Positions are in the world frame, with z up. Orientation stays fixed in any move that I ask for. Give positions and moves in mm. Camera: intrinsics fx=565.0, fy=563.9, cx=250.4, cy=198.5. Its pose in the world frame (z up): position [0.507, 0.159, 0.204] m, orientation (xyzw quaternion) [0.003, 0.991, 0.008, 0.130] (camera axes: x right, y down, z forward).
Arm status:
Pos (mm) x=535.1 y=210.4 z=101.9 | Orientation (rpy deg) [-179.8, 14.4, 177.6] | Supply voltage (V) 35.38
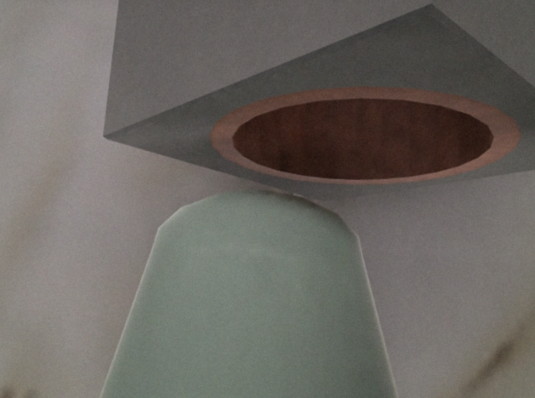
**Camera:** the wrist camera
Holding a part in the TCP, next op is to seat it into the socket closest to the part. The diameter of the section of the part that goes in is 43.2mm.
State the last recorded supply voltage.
35.38 V
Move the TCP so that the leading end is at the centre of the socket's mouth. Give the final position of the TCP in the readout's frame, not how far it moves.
x=519.1 y=203.1 z=96.2
